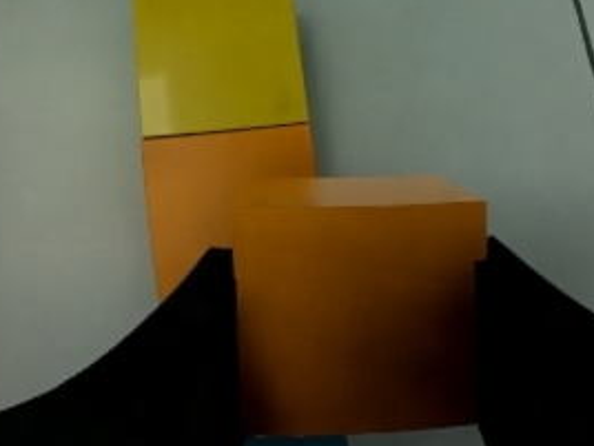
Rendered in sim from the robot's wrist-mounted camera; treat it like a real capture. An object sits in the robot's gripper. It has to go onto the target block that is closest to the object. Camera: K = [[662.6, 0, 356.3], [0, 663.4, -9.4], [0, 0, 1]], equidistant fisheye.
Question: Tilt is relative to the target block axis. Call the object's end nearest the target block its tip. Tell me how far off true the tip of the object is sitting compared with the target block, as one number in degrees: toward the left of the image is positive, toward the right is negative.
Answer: -6°
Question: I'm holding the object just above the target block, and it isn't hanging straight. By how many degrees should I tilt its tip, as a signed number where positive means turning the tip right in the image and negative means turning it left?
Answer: -6°
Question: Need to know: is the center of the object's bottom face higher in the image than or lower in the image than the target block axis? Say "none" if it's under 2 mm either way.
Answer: Lower
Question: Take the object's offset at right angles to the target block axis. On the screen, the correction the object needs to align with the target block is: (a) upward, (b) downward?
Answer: (a) upward
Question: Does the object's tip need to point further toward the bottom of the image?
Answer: Yes
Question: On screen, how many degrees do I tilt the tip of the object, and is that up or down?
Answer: 11°, down
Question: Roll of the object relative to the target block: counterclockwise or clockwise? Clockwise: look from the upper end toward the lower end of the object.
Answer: Clockwise
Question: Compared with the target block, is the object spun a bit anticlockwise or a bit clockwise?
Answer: clockwise
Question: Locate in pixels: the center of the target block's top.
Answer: [235, 217]
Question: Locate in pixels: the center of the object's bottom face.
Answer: [345, 267]
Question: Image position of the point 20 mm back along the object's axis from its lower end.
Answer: [352, 293]
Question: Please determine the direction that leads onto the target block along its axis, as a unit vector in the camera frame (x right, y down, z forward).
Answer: [-0.19, 0.35, 0.92]
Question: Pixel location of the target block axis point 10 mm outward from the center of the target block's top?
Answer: [236, 217]
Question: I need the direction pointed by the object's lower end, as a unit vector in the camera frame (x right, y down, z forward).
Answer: [-0.08, 0.17, 0.98]
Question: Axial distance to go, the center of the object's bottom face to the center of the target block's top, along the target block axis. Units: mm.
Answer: Unclear from nearly end-on: probably 7 to 24 mm. A side view would help.
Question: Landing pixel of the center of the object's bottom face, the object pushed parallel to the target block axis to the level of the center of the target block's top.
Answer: [337, 265]
